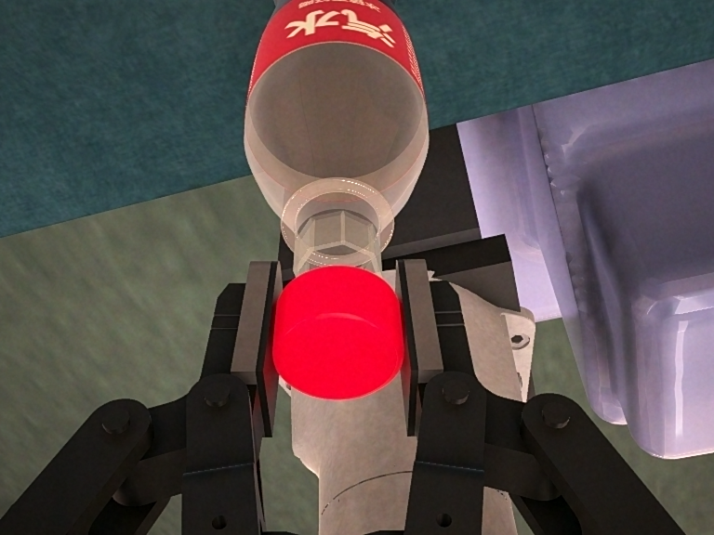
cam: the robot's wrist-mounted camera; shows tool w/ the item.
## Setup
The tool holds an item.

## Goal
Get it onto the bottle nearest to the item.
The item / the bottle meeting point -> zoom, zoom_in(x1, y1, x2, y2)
zoom_in(190, 120, 510, 440)
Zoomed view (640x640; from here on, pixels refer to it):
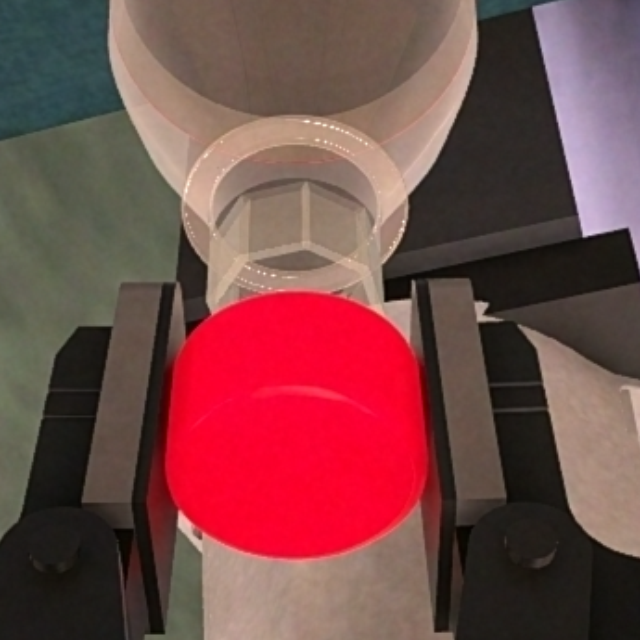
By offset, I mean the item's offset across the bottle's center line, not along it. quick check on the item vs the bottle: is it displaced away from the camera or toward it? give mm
toward the camera, 9.3 mm
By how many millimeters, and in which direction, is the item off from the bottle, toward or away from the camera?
9.3 mm toward the camera
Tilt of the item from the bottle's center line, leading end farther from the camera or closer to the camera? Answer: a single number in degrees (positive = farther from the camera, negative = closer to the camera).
0
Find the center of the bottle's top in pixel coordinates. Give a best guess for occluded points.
(296, 309)
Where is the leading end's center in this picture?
(296, 377)
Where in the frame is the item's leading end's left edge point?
(173, 377)
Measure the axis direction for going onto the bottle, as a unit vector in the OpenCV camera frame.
[-0.02, -0.66, 0.75]
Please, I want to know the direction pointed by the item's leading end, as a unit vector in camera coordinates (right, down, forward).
[-0.02, -0.66, 0.75]
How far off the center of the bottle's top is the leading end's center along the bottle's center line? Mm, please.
22.4 mm
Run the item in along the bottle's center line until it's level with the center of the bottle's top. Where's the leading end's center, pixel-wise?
(296, 256)
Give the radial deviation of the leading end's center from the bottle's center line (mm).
9.3 mm
